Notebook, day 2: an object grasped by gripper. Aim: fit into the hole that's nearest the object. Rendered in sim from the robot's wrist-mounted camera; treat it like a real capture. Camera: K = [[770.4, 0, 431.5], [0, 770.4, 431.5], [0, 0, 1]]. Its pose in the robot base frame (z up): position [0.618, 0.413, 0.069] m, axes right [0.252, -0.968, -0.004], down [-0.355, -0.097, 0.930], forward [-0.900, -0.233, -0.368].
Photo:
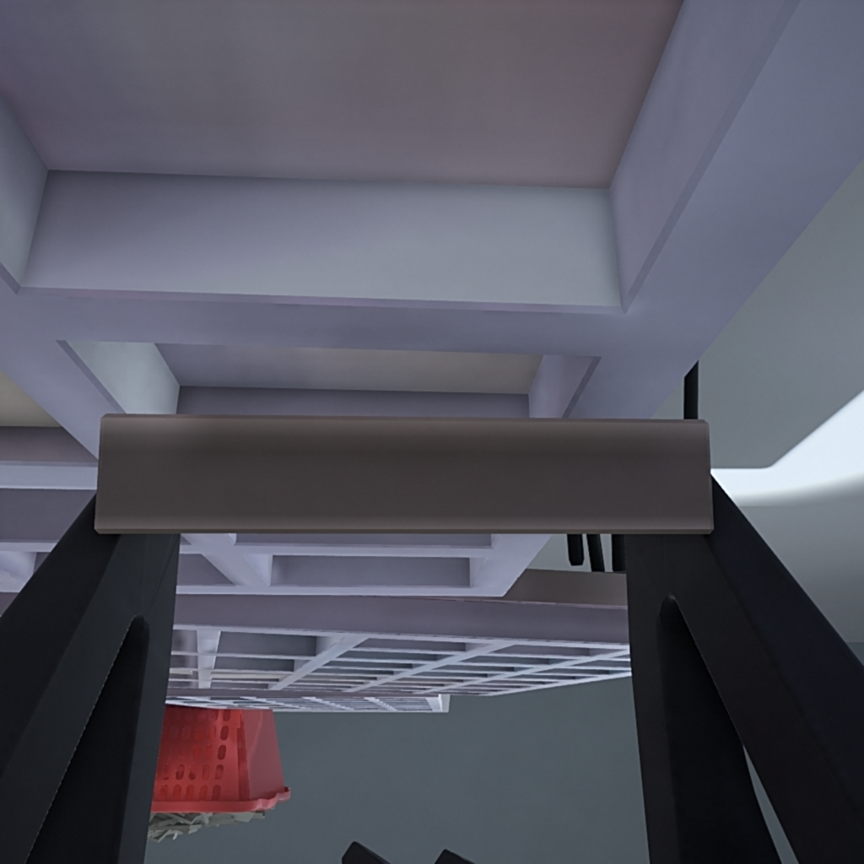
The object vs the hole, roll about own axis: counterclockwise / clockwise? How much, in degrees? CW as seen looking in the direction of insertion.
1° clockwise

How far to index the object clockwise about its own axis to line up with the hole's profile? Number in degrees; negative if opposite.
-1

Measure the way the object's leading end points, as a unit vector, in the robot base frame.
[0.24, 0.07, -0.97]

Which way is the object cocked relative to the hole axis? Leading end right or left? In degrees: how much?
1° left

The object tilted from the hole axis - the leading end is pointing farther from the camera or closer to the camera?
Closer

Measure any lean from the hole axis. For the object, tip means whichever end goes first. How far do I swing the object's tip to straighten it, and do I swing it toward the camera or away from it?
14°, away from the camera

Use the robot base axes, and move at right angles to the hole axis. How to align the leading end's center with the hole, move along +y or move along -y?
+y

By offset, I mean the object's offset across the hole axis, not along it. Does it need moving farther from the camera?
Yes.

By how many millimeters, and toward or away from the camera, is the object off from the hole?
14.5 mm toward the camera.

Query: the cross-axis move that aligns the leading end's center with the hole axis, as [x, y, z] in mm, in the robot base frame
[-15.5, 4.8, 0.0]

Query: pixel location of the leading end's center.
[406, 440]

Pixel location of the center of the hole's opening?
[344, 420]

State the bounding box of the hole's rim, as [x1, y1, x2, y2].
[59, 339, 598, 474]

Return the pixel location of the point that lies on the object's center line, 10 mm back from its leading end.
[405, 532]

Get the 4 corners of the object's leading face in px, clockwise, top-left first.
[98, 412], [711, 418], [594, 458], [202, 455]

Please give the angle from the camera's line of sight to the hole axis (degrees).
68

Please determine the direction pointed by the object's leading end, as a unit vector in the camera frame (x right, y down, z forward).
[0.00, -0.99, 0.13]

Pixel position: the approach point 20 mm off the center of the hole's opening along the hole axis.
[336, 574]

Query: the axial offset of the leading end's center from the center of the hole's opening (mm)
8.1

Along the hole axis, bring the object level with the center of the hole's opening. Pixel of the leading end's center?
[407, 374]

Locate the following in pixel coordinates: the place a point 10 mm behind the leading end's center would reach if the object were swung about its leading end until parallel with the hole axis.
[404, 530]
